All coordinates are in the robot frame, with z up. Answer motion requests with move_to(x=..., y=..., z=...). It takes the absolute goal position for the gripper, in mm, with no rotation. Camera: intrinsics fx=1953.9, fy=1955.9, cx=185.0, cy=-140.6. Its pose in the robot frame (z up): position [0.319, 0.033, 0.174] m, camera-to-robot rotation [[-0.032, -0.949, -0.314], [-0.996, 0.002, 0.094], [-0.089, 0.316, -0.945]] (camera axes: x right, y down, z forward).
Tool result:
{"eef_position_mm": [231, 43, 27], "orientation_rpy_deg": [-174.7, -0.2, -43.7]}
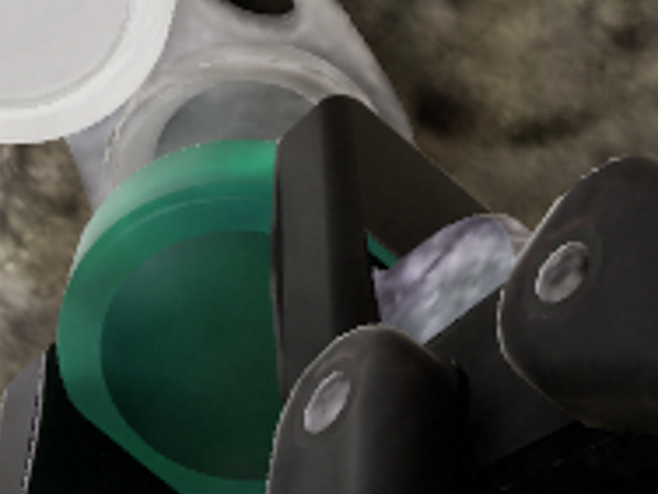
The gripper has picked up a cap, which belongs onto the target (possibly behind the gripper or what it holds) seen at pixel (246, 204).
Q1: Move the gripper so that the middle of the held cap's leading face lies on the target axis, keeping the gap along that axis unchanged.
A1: move_to(x=233, y=44, z=27)
